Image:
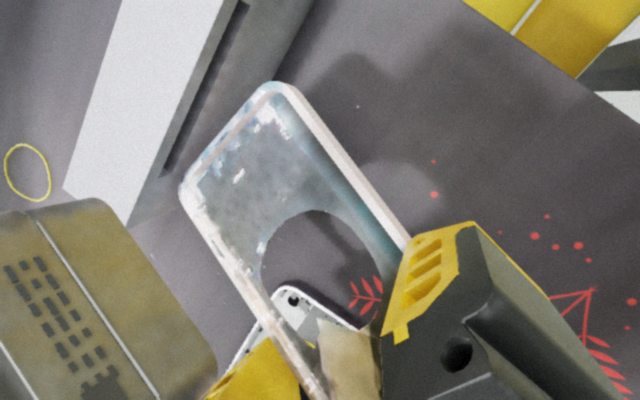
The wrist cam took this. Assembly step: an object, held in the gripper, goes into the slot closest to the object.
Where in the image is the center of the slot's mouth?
(200, 98)

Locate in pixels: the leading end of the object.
(223, 135)

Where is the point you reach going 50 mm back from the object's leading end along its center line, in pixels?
(286, 225)

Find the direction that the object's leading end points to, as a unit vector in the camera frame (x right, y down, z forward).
[-0.58, -0.80, 0.14]

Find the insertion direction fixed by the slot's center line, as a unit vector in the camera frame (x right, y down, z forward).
[-0.80, -0.59, 0.06]

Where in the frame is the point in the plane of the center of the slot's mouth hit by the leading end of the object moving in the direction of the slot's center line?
(205, 122)

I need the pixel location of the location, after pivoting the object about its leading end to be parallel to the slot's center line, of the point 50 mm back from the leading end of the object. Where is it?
(312, 201)

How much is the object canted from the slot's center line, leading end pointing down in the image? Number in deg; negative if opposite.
-17

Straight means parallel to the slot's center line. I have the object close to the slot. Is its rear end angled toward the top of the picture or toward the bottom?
Bottom

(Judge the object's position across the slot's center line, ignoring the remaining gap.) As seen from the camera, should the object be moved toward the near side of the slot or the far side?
near

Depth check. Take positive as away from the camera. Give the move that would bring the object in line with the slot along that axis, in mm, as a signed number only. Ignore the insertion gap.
-16.1

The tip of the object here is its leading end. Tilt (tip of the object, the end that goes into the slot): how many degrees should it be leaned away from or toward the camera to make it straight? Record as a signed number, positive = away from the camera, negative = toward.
-5°

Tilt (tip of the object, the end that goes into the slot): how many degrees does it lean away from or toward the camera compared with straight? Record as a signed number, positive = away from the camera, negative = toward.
5°
